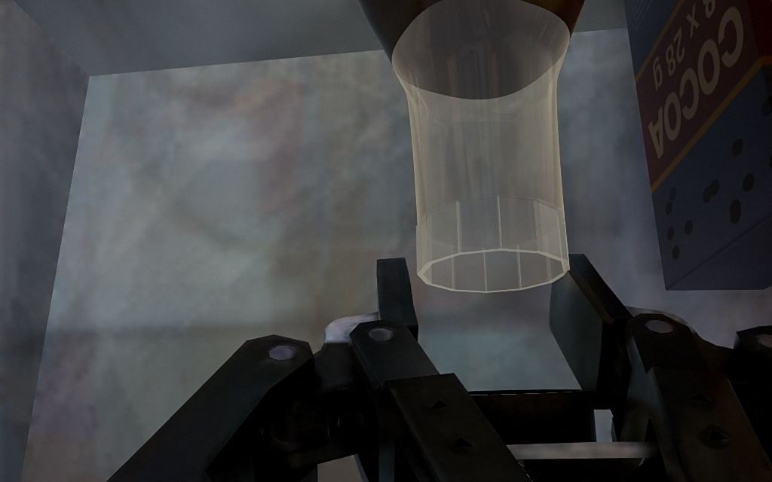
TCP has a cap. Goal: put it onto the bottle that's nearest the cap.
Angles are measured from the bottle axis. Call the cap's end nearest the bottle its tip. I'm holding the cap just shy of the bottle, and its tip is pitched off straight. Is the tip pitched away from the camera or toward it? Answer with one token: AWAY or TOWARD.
TOWARD

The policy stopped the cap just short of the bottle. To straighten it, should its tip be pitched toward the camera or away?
Its tip should be pitched away from the camera.

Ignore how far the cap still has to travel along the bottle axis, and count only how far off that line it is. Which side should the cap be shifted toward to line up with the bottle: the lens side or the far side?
the lens side

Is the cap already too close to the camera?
No

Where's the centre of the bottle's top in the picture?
(492, 273)

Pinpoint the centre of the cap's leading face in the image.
(497, 391)

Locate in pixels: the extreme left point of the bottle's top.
(417, 276)

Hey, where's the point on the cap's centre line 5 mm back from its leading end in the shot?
(498, 414)

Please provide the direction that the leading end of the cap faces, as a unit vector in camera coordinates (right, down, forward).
[-0.03, -0.98, 0.20]

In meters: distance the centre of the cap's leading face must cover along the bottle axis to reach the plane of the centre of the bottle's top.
0.0269 m

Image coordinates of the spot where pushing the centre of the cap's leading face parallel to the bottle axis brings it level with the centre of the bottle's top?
(490, 276)
